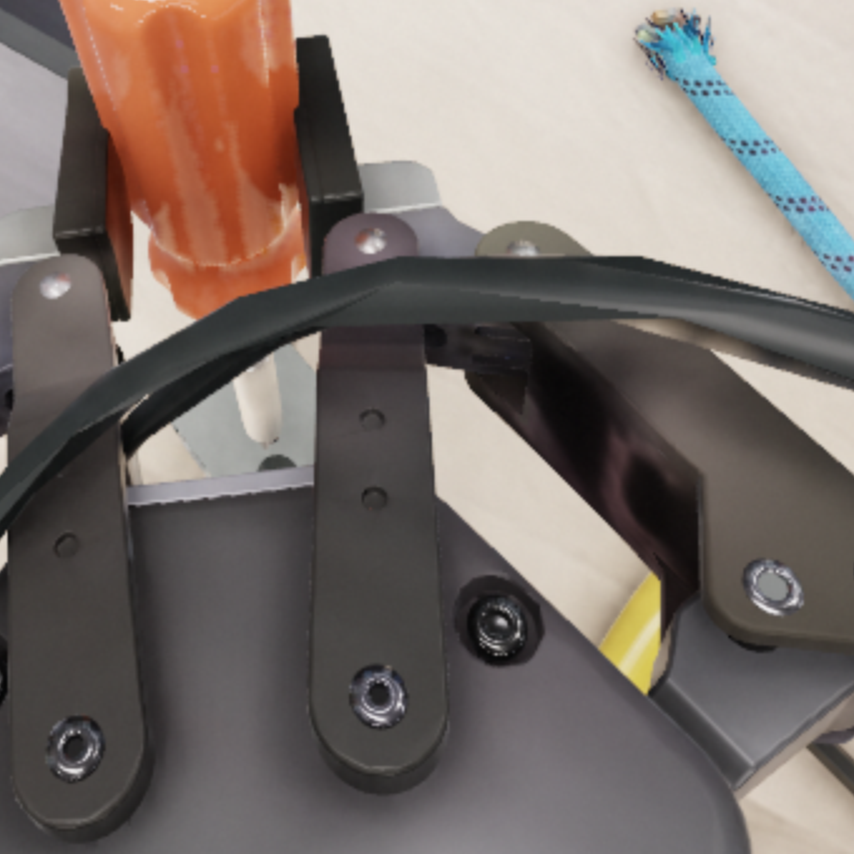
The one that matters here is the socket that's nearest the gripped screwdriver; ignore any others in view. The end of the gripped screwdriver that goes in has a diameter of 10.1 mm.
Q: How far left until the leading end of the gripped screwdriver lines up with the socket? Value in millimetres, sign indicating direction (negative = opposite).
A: -1.0

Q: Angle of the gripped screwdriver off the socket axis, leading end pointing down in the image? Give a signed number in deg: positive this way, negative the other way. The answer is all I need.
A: 5.3

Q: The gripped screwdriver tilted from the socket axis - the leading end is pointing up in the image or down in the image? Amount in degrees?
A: down, 5.3°

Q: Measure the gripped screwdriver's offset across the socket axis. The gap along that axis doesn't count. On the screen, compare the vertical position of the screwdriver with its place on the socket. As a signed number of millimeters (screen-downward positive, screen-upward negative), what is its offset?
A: -3.6 mm

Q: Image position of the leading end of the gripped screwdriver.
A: (267, 442)

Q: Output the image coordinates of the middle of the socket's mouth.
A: (277, 476)

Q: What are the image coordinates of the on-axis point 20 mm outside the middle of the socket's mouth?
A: (272, 460)

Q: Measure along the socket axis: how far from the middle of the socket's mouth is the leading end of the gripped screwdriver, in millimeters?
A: Can't tell exactly from nearly end-on: roughly 0 to 33 mm. A look from the side would settle it.

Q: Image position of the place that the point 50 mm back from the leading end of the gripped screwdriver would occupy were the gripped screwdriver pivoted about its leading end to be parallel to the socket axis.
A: (252, 389)

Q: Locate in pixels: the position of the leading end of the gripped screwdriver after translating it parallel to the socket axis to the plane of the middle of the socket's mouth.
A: (273, 463)

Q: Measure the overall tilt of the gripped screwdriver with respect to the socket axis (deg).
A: 5.3°

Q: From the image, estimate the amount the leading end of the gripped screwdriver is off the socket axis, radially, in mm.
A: 3.7 mm
